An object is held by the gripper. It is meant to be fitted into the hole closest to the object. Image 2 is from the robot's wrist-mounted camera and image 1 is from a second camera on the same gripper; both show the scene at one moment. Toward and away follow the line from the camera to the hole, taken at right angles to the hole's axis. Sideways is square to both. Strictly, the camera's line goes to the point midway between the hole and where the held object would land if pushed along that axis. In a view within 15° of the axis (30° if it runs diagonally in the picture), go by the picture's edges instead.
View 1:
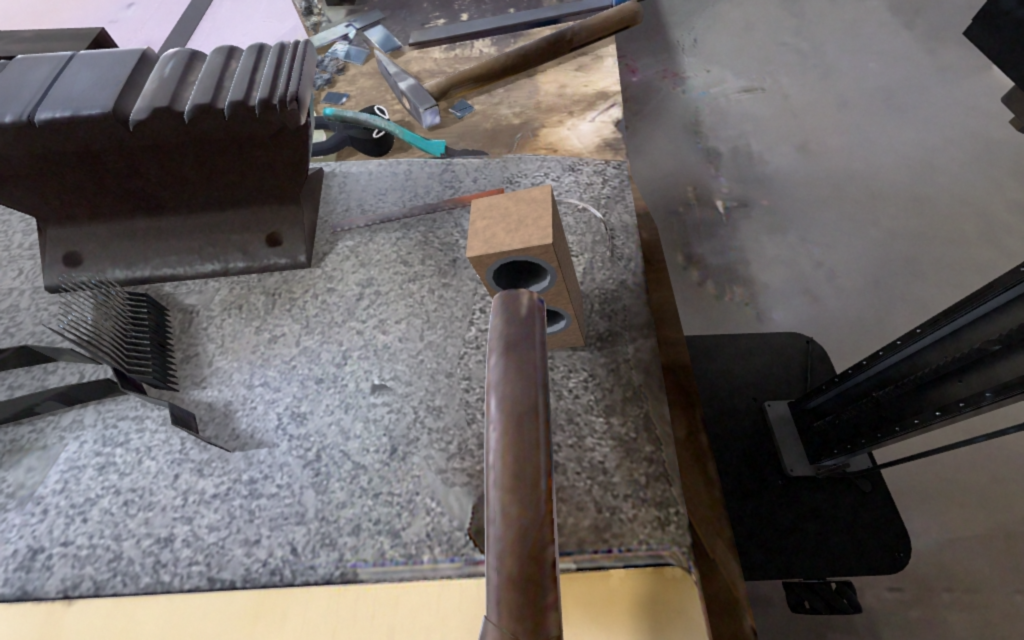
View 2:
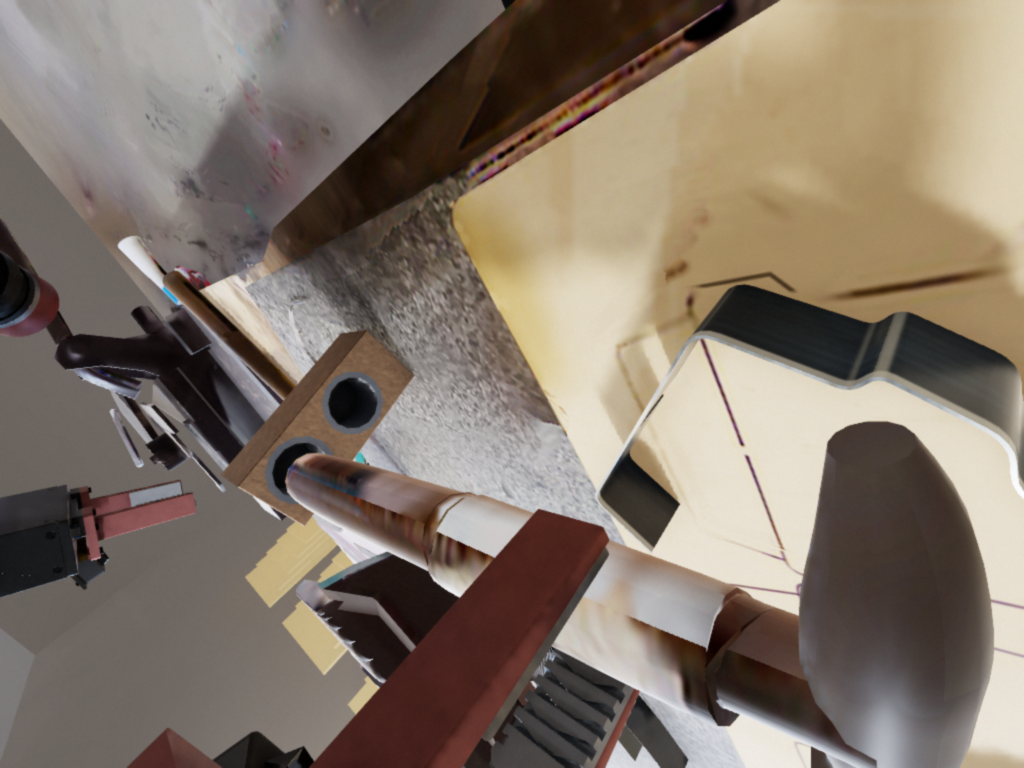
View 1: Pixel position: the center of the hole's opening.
(521, 277)

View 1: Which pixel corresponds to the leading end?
(518, 302)

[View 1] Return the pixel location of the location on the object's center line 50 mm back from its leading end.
(517, 402)

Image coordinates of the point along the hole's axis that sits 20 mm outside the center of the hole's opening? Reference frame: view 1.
(520, 311)

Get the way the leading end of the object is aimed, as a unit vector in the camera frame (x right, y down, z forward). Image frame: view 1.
[0.02, -0.87, 0.50]

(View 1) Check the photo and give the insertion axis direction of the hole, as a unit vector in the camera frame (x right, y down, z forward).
[0.03, -0.86, 0.50]

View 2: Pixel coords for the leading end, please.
(311, 477)

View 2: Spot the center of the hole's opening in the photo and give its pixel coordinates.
(301, 470)

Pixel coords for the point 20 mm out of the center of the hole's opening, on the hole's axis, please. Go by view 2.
(315, 476)

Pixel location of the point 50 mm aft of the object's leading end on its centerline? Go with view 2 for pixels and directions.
(353, 495)

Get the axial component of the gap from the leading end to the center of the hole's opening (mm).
15.5 mm

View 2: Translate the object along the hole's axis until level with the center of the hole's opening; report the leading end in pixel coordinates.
(300, 473)

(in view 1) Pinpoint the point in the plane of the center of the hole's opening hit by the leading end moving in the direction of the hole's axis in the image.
(519, 276)

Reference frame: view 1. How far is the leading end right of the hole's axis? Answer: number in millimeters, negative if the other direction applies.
-1.0

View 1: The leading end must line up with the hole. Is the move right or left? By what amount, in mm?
Right, 1.0 mm

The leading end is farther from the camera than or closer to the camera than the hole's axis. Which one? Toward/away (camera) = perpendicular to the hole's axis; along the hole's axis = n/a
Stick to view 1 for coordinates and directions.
Closer

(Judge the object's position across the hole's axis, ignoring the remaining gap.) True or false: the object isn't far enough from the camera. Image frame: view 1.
True

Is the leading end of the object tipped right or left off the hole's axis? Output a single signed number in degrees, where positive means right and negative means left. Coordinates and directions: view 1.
-1

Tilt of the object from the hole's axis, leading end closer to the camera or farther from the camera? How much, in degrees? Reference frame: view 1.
0°
